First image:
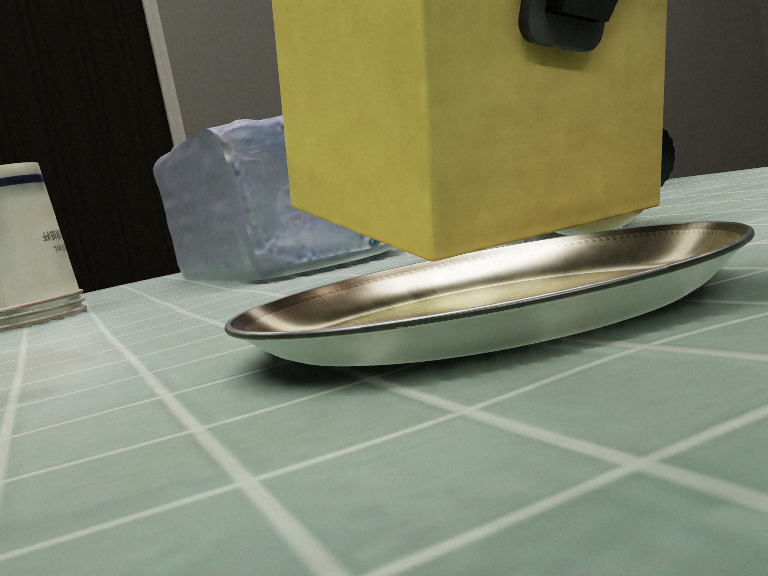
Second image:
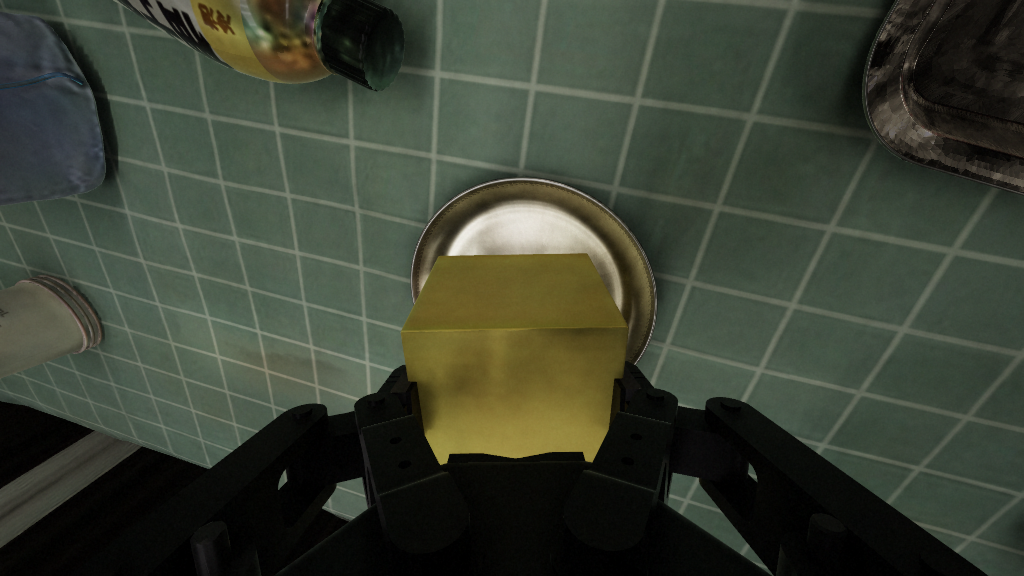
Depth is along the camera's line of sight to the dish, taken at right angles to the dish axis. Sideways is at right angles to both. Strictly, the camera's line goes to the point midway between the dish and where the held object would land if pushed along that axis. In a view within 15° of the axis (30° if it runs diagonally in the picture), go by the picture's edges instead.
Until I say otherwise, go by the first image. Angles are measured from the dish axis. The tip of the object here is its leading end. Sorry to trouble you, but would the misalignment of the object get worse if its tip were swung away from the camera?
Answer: Yes

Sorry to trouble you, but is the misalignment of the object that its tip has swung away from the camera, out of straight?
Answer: Yes

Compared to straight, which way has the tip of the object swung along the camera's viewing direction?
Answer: Away from the camera

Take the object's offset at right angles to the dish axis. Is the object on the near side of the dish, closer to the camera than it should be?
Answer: No

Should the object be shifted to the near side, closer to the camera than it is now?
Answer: Yes

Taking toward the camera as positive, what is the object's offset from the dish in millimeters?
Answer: -1.4 mm

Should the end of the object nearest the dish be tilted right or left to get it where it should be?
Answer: right

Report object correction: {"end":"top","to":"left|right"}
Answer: {"end":"top","to":"left"}

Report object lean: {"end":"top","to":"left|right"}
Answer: {"end":"top","to":"right"}
